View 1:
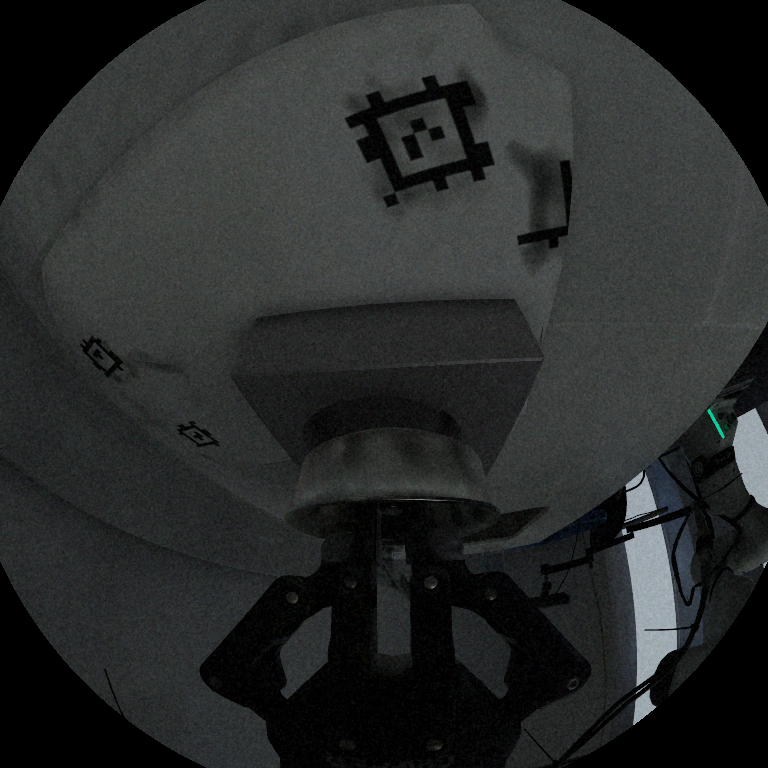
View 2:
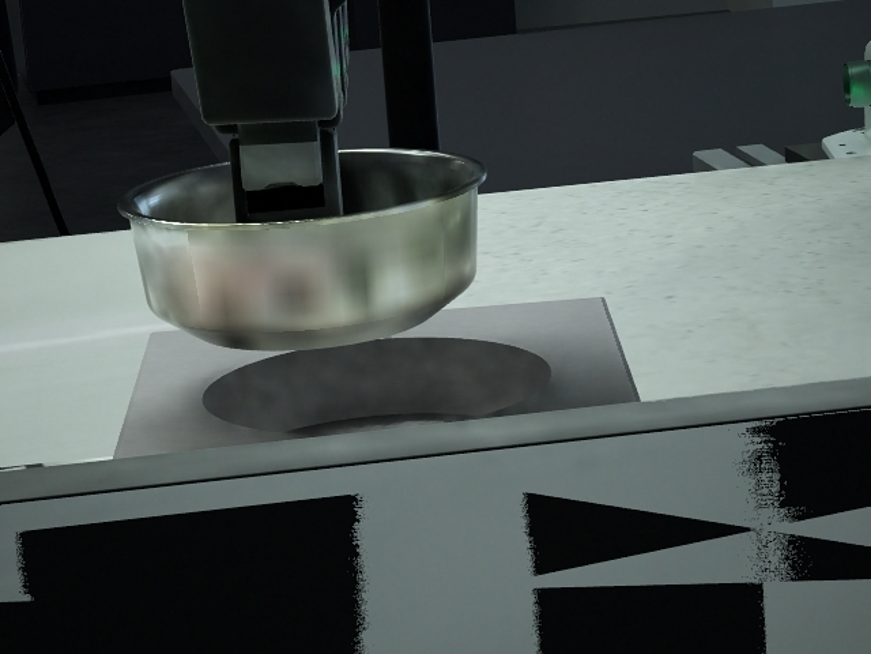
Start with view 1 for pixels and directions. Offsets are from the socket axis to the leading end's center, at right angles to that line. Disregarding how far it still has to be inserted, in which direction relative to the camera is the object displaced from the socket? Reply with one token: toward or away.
toward
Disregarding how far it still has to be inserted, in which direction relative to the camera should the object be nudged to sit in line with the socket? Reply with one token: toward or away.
away
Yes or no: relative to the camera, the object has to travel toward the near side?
No
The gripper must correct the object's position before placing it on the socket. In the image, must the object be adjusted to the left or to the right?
To the left
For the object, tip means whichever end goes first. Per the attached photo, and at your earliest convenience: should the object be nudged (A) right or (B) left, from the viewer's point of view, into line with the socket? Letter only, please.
B
